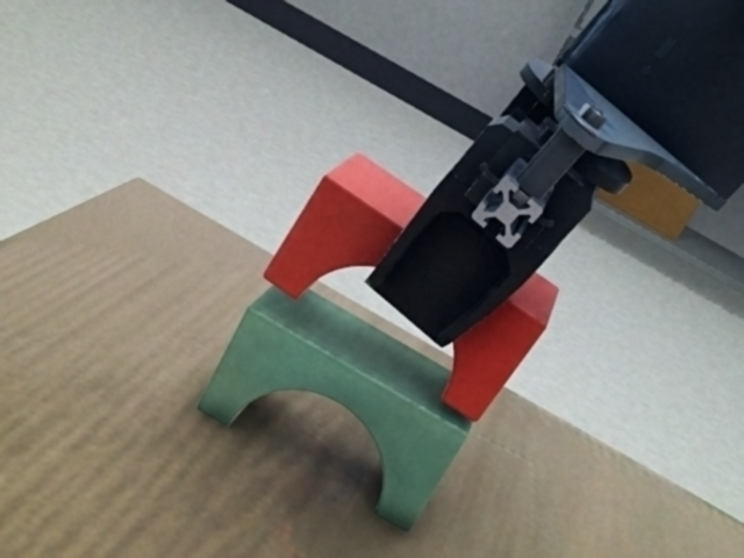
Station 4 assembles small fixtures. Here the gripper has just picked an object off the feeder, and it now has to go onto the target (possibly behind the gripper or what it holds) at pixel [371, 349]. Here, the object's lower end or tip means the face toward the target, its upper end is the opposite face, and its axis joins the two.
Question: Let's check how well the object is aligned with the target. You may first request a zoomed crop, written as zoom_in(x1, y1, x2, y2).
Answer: zoom_in(130, 120, 510, 500)
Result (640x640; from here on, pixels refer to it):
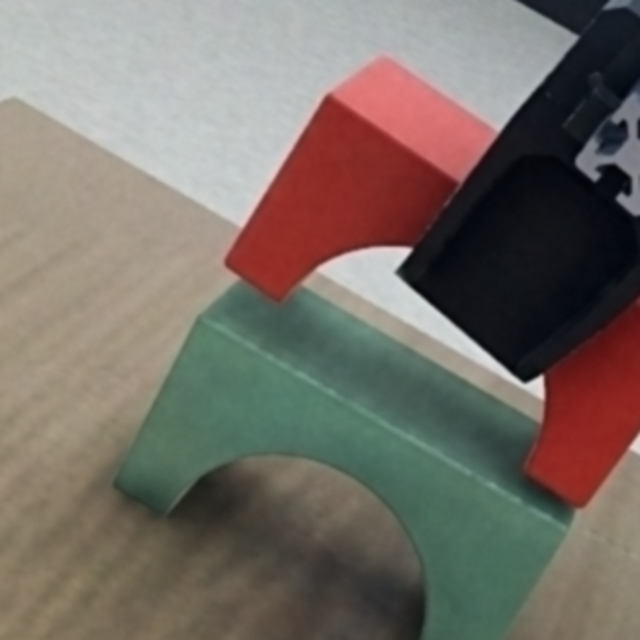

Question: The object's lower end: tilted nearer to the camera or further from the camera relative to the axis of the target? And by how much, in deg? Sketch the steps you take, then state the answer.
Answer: If it were straight, the object would be seen about 69° from end-on
It's seen about 67° from end-on
Its upper end leans 69 - 67 = 2° nearer to the camera, so its lower end points further from the camera
Answer: Further, 2 degrees

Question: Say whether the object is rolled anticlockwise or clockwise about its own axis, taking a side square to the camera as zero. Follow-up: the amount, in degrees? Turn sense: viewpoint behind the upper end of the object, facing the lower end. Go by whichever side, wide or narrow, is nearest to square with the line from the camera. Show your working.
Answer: Across its lower end, its midline runs from (252, 237) to (597, 473)
Square to the camera, that would run from (251, 237) to (598, 472)
So it's rolled about 1° clockwise
Answer: Clockwise, 1 degree

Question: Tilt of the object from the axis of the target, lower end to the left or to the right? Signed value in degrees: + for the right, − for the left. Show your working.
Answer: Lower end at (424, 355)
10 mm back along its center line: (460, 300)
If it were straight, that would be at (456, 297)
The difference has a component of 5.6 px to the right
At about 7.06 px/mm, that's 5.6 / 7.06 = 0.8 mm
Its upper end leans asin(0.8 / 10) = 5° that way, so its lower end points to the left
Answer: -5

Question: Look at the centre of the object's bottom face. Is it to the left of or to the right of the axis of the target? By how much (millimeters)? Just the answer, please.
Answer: 0.0 mm

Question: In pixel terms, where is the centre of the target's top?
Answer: (406, 386)

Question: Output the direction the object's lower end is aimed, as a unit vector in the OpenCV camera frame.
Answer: [-0.51, 0.78, 0.36]

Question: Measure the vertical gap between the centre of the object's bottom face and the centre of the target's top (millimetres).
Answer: 5.7 mm

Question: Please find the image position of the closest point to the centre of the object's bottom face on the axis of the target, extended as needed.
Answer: (424, 354)

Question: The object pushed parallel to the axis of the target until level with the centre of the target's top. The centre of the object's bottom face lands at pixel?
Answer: (406, 387)
